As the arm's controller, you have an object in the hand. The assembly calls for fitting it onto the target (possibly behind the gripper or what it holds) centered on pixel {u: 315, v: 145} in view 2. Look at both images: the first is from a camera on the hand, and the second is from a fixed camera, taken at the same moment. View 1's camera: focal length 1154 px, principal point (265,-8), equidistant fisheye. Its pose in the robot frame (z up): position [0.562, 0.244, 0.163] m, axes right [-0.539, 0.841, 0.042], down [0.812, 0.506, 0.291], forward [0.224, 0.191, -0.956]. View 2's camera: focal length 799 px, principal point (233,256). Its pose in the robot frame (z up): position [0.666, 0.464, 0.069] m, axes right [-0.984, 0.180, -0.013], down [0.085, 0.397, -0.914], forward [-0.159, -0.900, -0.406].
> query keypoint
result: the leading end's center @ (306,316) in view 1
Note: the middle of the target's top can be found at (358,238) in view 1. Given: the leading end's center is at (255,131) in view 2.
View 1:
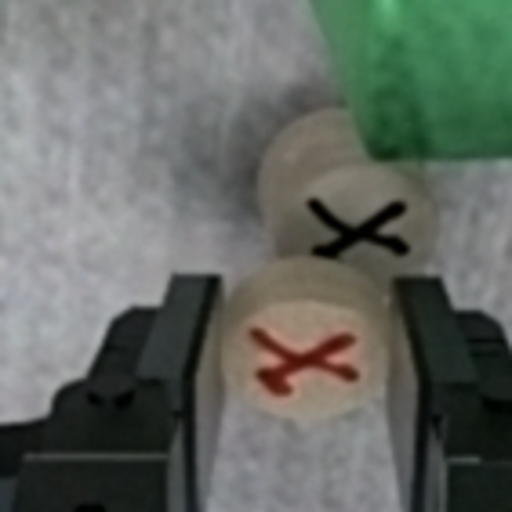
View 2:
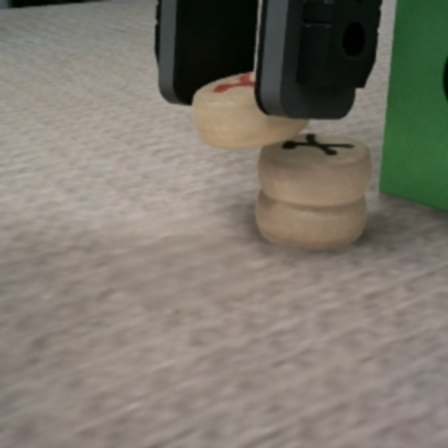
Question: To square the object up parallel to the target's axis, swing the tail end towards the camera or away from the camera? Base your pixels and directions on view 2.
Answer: Away
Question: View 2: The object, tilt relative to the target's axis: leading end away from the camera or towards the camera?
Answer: Away
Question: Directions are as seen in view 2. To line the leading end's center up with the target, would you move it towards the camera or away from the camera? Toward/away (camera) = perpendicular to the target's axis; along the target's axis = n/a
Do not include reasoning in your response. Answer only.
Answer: Away
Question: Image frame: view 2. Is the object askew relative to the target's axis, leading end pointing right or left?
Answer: Right
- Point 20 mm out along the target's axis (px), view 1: (376,314)
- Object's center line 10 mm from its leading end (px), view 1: (305,364)
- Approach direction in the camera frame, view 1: [-0.04, -0.29, 0.96]
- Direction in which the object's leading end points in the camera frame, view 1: [0.04, -0.42, 0.91]
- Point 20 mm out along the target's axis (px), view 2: (317,51)
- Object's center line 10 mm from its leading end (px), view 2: (248,85)
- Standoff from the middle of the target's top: 3.7 mm
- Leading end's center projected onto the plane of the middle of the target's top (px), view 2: (255,148)
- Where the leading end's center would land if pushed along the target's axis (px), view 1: (304,303)
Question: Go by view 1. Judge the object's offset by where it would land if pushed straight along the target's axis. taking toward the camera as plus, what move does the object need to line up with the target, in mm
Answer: +9.1 mm
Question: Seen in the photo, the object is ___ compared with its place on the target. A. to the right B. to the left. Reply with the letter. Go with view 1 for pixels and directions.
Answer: B
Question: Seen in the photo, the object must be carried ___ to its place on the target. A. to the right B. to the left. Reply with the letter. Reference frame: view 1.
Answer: A
